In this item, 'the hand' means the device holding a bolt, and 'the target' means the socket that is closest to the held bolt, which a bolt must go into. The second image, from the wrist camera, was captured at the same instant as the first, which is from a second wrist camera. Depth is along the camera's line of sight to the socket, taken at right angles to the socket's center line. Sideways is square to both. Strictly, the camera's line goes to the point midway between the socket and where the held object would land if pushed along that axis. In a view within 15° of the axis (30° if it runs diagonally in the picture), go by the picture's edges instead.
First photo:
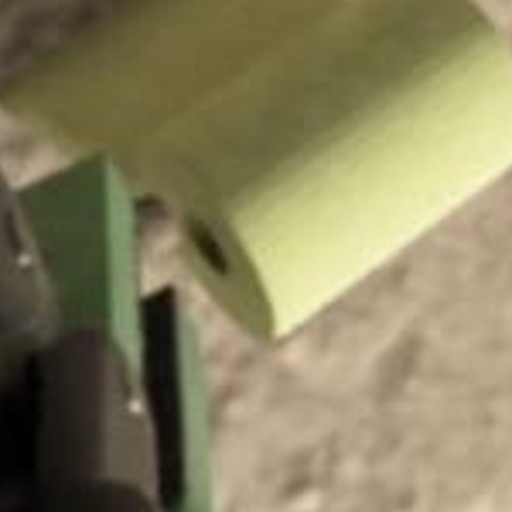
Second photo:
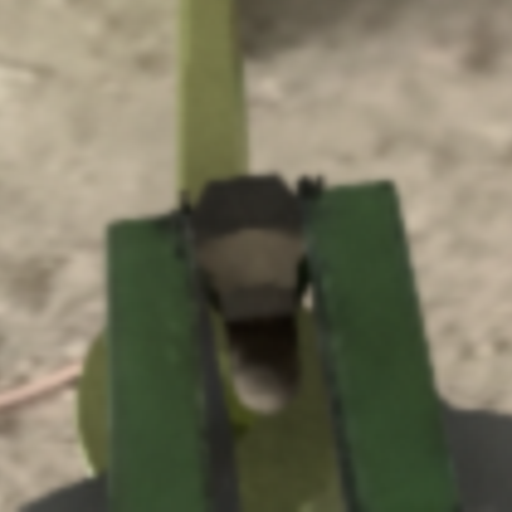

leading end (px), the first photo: (166, 215)
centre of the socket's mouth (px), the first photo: (204, 242)
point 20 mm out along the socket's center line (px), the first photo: (48, 352)
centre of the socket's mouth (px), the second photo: (211, 399)
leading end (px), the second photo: (267, 381)
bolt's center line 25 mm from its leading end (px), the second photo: (249, 229)
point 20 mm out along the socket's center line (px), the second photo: (192, 295)
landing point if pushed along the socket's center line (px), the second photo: (268, 393)
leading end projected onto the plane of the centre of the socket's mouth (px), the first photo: (185, 202)
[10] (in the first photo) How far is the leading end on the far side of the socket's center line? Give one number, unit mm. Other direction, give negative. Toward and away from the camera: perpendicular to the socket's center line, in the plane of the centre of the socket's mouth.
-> -2
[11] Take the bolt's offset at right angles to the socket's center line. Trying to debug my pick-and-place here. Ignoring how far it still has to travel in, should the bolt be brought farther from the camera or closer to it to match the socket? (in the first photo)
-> Farther
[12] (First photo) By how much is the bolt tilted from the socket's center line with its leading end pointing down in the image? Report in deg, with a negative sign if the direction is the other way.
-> 2
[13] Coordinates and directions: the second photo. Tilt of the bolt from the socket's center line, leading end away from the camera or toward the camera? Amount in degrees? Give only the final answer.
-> toward, 3°
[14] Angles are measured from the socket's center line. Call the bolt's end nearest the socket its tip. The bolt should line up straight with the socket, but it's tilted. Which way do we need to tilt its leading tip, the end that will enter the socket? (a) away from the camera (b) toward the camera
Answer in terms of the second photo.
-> a
